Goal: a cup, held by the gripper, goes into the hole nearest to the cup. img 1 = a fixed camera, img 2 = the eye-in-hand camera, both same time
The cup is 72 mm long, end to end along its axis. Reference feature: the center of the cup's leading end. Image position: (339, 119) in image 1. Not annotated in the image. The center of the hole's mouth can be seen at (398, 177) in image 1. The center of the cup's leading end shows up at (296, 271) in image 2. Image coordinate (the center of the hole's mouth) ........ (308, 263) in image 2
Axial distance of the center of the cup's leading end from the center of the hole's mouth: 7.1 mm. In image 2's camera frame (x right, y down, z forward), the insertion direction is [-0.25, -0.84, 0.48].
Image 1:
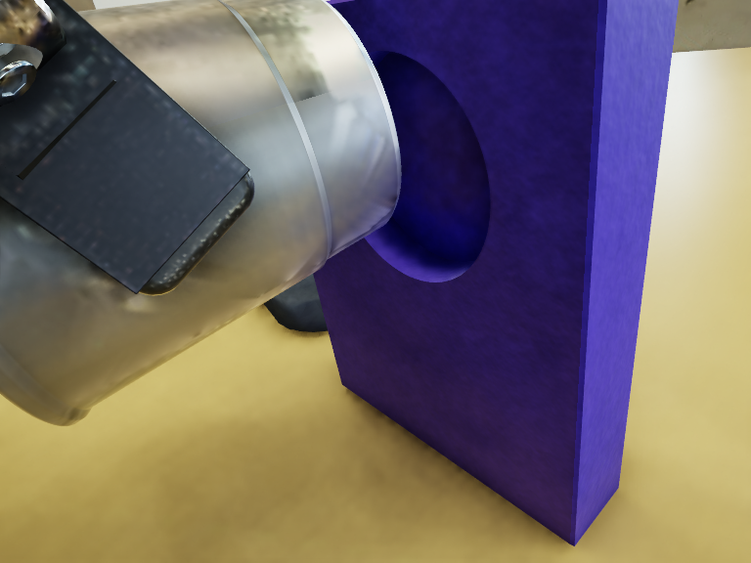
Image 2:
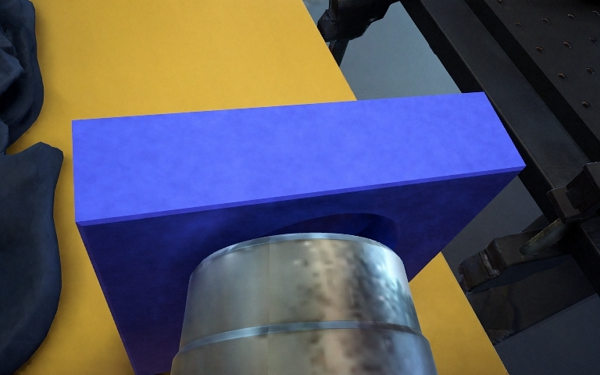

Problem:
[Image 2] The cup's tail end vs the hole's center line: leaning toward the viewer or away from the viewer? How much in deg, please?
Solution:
Away, 1 degree
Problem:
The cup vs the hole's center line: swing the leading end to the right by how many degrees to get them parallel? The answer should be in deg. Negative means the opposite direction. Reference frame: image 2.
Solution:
-11
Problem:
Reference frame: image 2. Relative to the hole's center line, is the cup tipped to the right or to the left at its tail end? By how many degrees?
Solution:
Left, 11 degrees
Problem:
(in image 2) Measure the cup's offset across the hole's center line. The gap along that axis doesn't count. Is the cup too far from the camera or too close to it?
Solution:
Too close to the camera, by 16.3 mm.
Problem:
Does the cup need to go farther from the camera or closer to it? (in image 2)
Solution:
Farther from the camera, by 16.3 mm.
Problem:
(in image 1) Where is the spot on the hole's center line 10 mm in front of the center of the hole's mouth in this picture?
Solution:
(365, 193)
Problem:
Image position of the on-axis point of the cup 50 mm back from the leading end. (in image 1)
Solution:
(105, 211)
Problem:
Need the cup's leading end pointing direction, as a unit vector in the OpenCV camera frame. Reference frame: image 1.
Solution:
[0.83, -0.45, 0.34]
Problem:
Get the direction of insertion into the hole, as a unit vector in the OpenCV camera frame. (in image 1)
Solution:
[0.74, -0.44, 0.51]
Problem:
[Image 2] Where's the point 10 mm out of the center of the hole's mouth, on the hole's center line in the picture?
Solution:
(318, 298)
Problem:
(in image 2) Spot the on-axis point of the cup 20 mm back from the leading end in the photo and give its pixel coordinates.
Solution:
(302, 362)
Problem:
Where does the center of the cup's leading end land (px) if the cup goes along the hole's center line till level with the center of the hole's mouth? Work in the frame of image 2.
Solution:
(289, 243)
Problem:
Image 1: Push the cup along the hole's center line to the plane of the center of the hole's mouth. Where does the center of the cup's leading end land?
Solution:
(364, 110)
